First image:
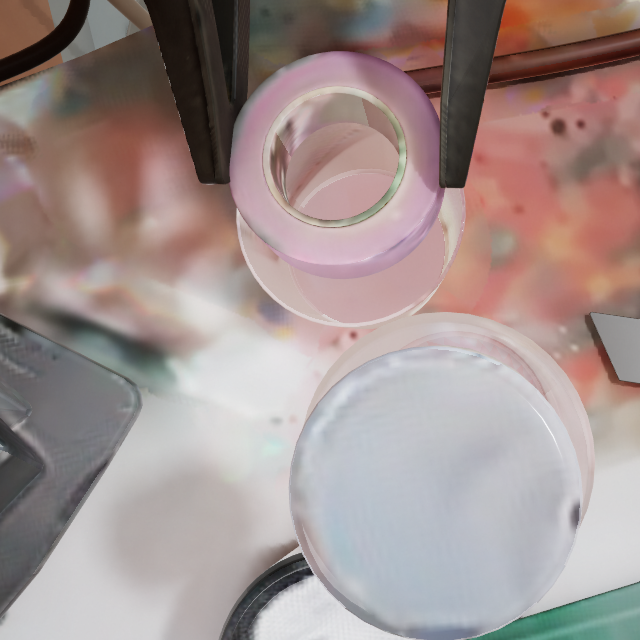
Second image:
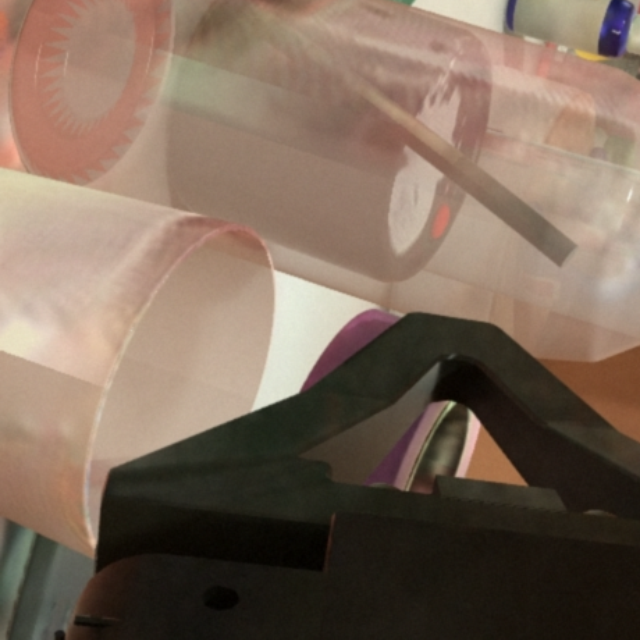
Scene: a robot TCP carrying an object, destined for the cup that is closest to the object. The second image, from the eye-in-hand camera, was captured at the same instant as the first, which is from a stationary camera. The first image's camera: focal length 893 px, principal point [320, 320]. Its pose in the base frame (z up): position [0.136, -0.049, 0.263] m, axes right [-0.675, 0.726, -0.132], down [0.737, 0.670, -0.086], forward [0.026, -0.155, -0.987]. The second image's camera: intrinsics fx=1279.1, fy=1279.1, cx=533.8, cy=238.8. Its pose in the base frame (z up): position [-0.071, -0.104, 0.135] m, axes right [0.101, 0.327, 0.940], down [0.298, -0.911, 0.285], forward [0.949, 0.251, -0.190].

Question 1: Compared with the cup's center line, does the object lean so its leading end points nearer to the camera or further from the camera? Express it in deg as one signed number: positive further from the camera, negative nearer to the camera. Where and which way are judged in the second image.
1

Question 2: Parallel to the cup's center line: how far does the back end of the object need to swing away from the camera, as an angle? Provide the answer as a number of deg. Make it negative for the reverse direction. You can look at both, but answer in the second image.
1

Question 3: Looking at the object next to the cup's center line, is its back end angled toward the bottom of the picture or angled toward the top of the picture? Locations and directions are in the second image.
down

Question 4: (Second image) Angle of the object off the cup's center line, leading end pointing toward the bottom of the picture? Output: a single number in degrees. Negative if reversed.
-2

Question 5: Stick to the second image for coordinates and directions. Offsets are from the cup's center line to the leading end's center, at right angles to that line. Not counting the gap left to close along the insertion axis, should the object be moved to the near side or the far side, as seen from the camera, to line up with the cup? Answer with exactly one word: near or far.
far

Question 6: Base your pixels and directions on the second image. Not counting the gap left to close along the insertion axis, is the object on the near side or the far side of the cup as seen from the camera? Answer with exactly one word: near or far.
near
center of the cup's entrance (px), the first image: [348, 212]
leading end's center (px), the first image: [344, 180]
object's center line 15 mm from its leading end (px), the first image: [335, 159]
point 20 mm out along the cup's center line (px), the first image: [339, 193]
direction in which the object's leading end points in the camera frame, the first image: [0.15, 0.12, 0.98]
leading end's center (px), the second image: [327, 443]
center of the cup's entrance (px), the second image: [190, 395]
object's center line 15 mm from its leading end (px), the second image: [419, 478]
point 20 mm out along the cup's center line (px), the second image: [308, 436]
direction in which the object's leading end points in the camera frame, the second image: [-0.93, -0.31, 0.21]
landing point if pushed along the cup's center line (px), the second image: [184, 393]
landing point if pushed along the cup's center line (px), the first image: [354, 204]
